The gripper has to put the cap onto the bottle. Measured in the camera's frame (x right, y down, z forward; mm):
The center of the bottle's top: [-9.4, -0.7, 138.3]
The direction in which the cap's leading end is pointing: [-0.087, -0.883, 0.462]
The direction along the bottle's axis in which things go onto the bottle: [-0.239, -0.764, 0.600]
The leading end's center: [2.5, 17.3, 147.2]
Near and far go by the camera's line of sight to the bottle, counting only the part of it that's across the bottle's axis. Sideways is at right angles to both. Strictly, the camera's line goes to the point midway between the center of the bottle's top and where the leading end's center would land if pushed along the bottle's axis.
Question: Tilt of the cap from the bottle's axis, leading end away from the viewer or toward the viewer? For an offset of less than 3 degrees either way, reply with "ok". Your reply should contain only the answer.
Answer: toward
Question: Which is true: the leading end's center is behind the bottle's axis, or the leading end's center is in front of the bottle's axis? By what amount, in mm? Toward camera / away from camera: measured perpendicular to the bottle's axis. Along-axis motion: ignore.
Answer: 19.2 mm behind
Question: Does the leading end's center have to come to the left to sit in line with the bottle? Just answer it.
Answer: yes
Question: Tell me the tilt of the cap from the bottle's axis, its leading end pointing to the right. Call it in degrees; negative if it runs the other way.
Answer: 10
